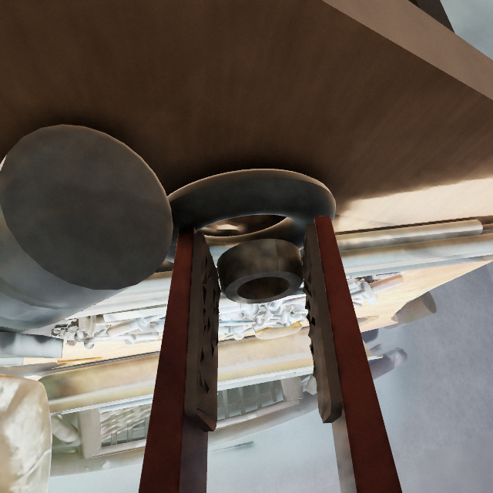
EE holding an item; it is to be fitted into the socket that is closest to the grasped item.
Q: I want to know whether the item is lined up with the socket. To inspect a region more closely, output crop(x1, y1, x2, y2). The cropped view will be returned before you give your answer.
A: crop(150, 80, 420, 350)
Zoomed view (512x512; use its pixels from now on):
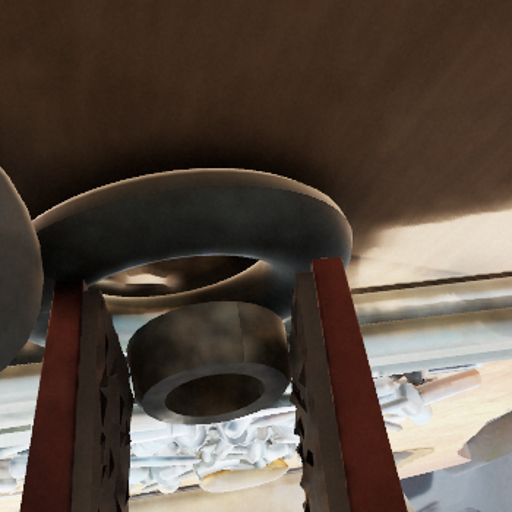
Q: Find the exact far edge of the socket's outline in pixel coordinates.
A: (185, 342)
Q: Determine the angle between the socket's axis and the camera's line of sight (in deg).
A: 70 degrees
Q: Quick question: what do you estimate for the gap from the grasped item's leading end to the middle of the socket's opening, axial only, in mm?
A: 5 mm
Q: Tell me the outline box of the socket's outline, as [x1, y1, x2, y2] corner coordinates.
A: [62, 259, 292, 347]
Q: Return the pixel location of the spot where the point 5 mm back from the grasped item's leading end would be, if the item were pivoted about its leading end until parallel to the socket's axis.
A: (211, 377)
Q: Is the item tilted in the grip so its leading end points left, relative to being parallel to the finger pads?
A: Yes
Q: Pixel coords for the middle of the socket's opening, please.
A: (178, 308)
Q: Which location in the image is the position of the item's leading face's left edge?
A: (127, 356)
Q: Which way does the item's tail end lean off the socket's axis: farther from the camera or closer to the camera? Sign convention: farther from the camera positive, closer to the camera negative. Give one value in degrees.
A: -11
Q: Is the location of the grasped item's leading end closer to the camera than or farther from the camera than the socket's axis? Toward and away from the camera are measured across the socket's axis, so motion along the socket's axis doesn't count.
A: Farther
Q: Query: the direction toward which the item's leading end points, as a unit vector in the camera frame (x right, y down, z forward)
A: [-0.13, -0.86, 0.50]
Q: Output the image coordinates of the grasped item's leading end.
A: (205, 343)
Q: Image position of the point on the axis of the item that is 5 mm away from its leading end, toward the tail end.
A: (211, 374)
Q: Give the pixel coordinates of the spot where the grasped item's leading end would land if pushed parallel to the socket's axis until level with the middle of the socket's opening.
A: (199, 310)
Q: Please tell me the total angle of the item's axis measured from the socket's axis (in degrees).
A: 11 degrees
